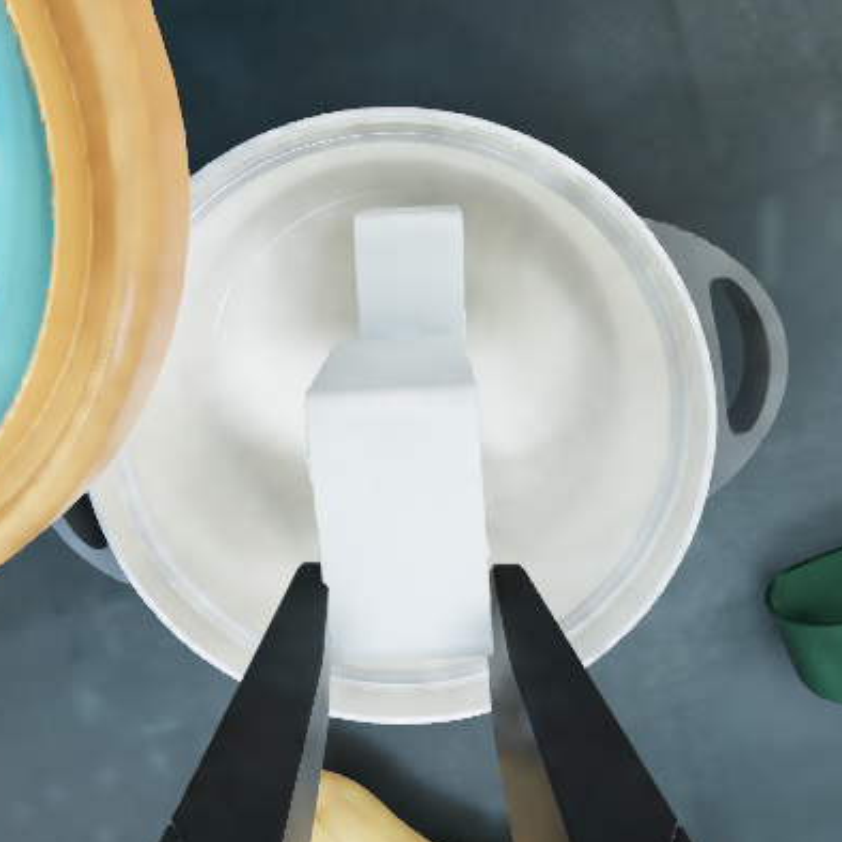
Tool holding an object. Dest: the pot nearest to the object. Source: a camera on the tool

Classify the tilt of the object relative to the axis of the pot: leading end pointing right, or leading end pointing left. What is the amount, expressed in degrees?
0 degrees

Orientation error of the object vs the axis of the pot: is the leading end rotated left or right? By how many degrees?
0 degrees

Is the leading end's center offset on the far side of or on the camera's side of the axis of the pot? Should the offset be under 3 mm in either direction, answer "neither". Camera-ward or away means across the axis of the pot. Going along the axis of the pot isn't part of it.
neither

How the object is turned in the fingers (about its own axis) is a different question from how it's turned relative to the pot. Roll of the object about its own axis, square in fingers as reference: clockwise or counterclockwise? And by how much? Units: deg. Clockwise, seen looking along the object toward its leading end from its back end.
Counterclockwise, 5 degrees

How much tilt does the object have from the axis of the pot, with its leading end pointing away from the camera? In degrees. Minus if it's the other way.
-1

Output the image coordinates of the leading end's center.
[406, 439]

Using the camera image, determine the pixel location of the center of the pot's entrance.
[388, 438]

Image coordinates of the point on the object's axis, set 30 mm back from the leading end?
[402, 511]

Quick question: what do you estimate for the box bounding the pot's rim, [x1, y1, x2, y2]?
[86, 116, 708, 717]

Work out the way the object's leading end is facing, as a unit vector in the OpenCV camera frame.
[0.05, -0.19, 0.98]

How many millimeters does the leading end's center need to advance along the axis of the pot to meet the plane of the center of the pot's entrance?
4 mm

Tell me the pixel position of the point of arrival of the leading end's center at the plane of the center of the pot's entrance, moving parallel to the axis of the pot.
[407, 432]

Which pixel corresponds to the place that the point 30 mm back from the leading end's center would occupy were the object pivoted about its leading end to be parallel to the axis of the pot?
[401, 508]
